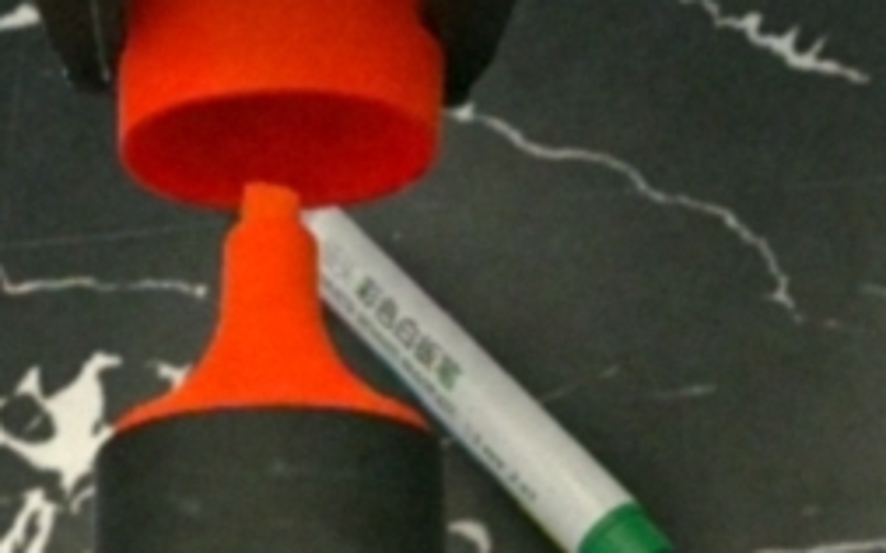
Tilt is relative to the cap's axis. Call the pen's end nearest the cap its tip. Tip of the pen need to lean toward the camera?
Yes
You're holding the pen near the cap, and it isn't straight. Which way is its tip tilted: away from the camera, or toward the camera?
away
